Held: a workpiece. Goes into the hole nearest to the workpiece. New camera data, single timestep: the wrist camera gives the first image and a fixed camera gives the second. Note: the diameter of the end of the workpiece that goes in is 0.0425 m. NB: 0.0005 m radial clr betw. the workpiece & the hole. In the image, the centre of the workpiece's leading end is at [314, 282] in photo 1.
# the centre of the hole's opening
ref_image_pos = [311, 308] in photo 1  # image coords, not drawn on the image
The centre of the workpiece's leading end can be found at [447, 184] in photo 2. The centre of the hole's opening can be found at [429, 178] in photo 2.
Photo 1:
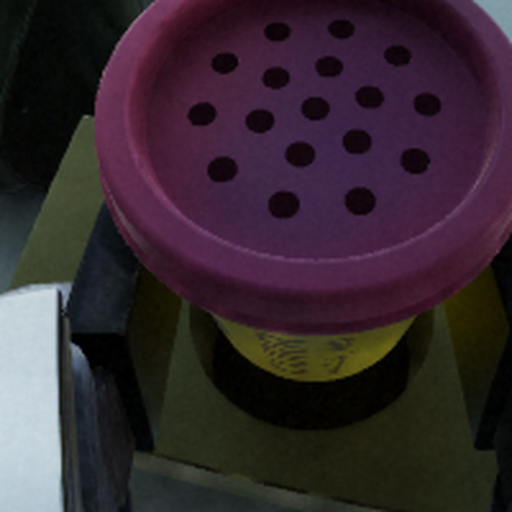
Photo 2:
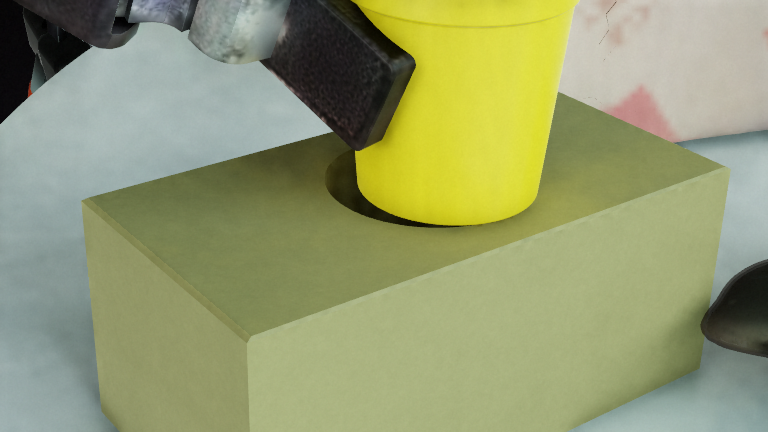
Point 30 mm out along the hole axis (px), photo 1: [312, 234]
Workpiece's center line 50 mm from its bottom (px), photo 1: [315, 113]
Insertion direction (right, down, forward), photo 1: [0.03, 0.48, 0.88]
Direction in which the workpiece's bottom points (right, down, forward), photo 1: [0.04, 0.49, 0.87]
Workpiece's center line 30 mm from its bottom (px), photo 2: [455, 44]
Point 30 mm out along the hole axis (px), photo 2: [435, 40]
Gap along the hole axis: 0.5 mm
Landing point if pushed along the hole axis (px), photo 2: [447, 186]
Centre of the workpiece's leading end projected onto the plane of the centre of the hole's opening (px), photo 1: [314, 283]
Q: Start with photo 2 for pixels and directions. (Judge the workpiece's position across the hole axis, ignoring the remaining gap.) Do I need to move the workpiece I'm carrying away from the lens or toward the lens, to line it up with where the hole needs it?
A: I need to move it away from the lens.
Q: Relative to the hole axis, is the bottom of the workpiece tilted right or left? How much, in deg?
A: Left, 1°
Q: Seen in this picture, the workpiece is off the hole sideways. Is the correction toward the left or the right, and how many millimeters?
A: Toward the left, 3.6 mm
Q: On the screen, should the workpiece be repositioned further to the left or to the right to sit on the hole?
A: It should be repositioned further to the left.
